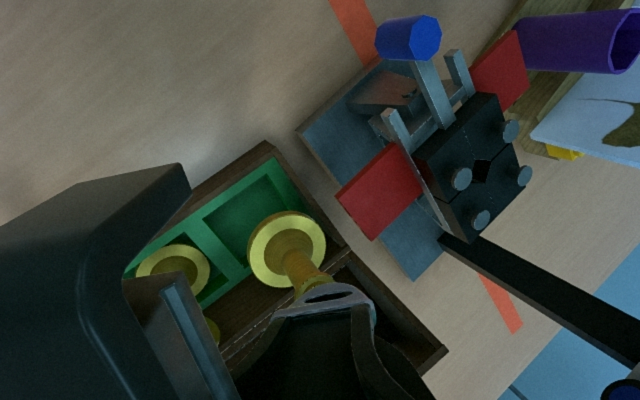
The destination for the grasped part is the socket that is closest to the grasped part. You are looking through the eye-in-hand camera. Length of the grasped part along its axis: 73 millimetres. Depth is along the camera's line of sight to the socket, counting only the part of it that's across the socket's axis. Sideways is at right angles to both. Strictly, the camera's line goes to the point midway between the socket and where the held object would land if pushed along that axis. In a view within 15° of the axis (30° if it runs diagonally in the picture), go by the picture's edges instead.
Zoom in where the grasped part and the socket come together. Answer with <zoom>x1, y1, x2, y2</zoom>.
<zoom>180, 130, 370, 320</zoom>
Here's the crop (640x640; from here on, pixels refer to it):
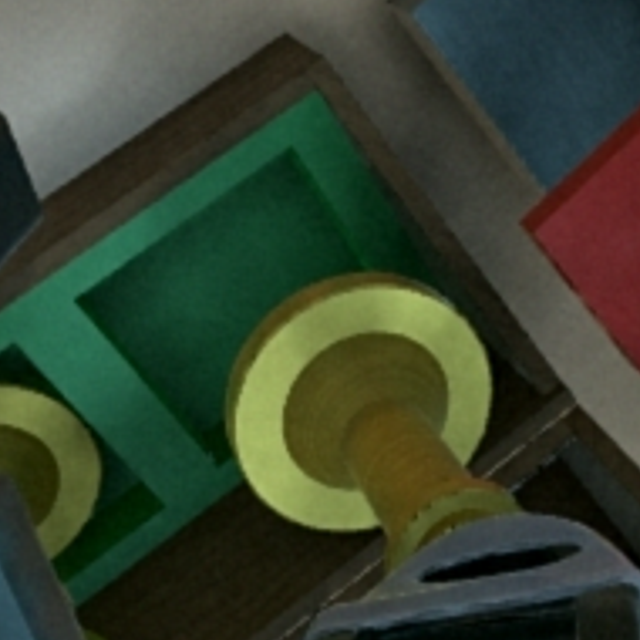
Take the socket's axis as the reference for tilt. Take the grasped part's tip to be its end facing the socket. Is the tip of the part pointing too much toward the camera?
No
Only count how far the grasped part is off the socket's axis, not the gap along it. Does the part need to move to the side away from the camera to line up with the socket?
No
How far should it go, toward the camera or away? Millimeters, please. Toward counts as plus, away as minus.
+3 mm
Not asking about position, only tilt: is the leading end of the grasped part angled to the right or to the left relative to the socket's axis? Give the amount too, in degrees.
2.7 degrees right
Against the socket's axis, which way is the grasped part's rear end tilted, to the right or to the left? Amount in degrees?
2.7 degrees left
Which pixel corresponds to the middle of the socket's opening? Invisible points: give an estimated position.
(253, 312)
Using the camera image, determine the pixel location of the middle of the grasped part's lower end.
(356, 395)
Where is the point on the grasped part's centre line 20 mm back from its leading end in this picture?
(397, 456)
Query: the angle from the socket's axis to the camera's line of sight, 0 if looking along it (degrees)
29.8
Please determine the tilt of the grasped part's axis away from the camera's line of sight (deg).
30.3
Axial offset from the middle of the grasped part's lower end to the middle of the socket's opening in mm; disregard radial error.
33 mm
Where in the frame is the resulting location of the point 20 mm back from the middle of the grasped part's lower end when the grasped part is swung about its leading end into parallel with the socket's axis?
(409, 461)
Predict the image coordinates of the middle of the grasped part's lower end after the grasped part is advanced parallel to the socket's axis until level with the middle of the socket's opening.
(286, 307)
